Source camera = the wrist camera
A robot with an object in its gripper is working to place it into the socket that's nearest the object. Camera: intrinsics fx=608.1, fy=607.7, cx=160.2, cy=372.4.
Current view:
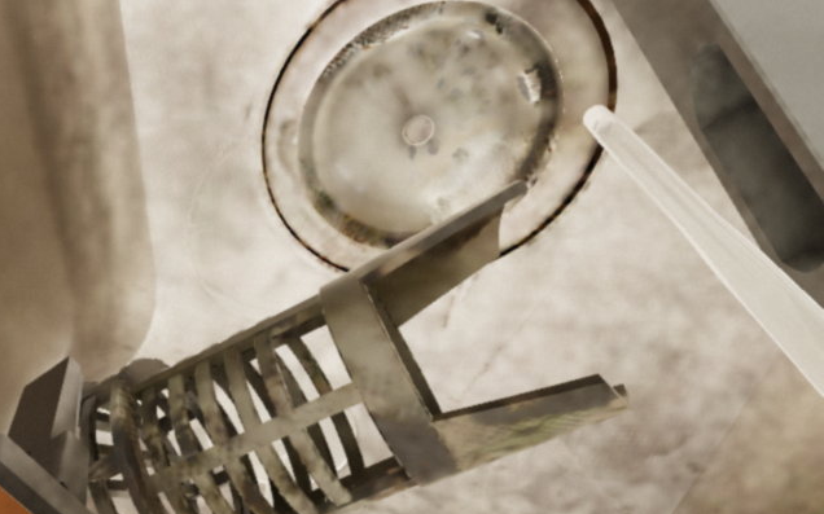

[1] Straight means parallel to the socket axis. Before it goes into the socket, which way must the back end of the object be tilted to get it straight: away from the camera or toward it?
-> The back end must be tilted 8° away from the camera.
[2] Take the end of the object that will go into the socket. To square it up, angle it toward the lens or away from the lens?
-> Toward the lens
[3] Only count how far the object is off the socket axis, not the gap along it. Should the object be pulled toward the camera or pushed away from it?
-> pushed
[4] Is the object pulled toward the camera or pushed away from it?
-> pulled
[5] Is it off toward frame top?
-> No
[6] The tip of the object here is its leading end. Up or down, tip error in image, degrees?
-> Up 4°
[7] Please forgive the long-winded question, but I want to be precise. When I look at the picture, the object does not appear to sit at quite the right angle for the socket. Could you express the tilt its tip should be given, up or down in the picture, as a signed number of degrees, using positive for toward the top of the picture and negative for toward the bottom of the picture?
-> -4°
